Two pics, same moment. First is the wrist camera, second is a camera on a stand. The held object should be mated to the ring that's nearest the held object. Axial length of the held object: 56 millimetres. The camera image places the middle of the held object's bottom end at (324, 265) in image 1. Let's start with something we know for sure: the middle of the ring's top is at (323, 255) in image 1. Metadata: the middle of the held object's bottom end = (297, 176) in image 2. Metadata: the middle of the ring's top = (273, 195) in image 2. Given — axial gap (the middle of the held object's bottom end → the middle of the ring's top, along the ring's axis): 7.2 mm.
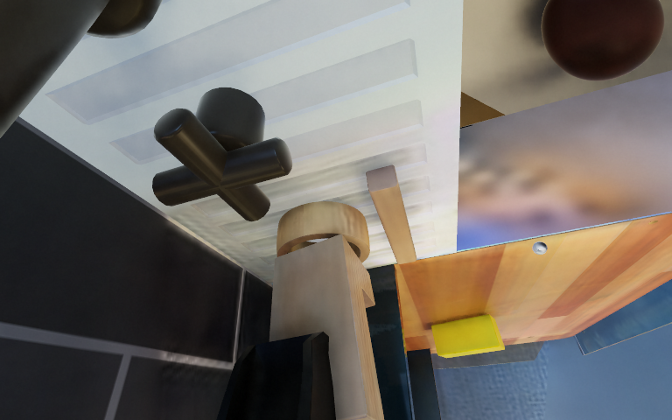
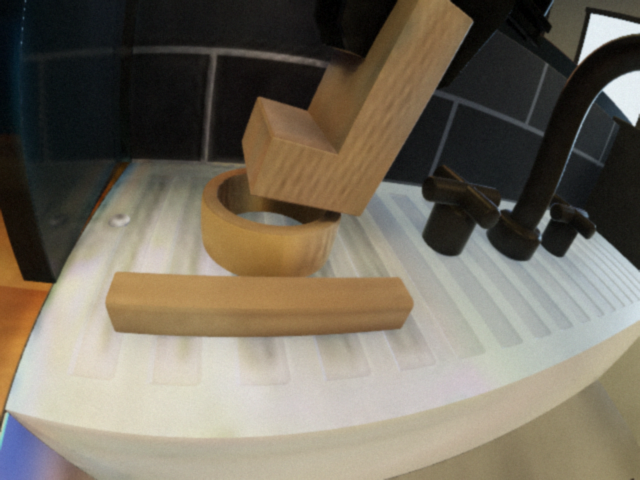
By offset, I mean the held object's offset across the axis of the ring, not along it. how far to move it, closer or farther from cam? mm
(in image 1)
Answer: farther, 6 mm

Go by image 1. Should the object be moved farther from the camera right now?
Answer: Yes

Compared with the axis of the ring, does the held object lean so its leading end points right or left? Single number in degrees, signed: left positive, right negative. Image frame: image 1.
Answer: 1

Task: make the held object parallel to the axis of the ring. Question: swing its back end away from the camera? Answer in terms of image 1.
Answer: Yes

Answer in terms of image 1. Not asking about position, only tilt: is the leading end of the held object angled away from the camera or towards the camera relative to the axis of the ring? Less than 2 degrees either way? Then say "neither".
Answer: Away
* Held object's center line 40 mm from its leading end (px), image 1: (332, 373)
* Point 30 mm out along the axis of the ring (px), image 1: (327, 328)
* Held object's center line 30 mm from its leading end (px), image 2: (344, 75)
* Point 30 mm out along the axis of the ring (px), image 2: (291, 90)
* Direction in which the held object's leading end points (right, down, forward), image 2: [-0.40, 0.73, 0.55]
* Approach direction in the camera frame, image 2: [-0.20, 0.81, 0.55]
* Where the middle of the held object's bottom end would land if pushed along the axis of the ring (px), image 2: (292, 200)
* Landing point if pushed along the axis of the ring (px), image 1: (323, 249)

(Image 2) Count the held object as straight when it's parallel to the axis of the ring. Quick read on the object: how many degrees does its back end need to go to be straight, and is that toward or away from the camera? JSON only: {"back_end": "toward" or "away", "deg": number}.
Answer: {"back_end": "away", "deg": 3}

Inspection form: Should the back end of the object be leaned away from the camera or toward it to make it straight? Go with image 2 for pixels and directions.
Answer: The back end should be leaned 3° away from the camera.

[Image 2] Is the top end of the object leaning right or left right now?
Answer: Right

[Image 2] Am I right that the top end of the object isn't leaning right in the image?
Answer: No
